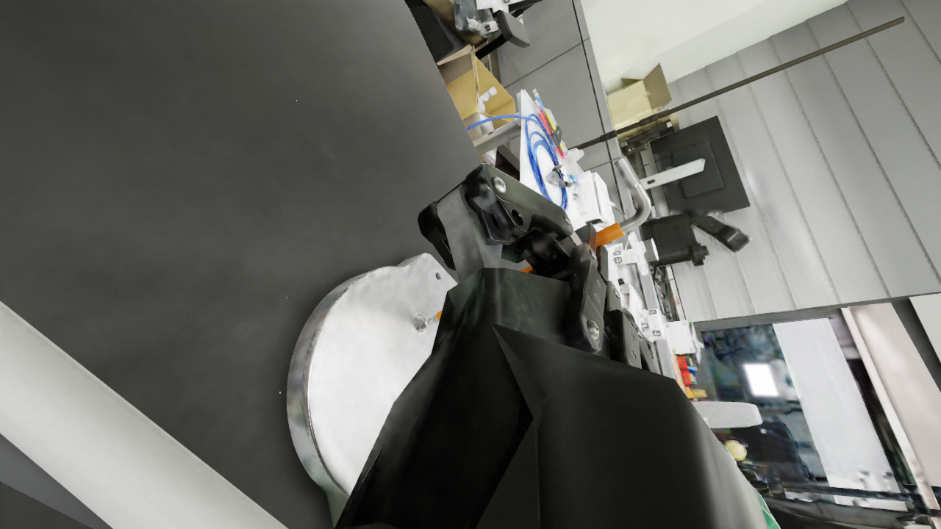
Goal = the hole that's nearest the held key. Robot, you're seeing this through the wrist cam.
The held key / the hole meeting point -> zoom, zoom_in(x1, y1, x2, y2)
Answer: zoom_in(390, 270, 490, 370)
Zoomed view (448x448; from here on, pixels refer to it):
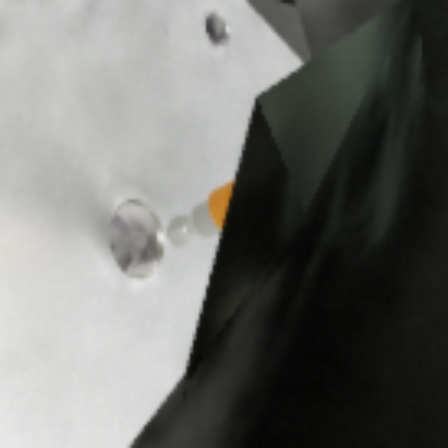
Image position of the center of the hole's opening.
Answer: [137, 239]
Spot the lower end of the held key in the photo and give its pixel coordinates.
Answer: [174, 235]
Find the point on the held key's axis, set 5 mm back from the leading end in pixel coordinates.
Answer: [196, 225]
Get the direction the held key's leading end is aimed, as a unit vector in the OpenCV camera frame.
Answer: [-0.75, 0.43, 0.50]
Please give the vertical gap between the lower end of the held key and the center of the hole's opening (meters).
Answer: 0.0078
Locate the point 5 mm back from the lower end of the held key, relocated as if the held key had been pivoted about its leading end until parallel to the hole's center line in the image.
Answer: [198, 231]
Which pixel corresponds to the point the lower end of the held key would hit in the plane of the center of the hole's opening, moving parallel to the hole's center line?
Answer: [139, 242]
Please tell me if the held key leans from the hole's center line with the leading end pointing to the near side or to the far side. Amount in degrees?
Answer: Can't tell exactly from this view: somewhere between 20° to the near side and 8° to the far side. I'd look again from closer, or from another side.
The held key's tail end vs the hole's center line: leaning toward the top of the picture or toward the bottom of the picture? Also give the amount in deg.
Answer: 12° up
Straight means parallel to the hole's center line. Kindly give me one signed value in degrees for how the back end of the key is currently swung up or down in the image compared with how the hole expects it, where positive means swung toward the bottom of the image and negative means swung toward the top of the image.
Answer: -12°
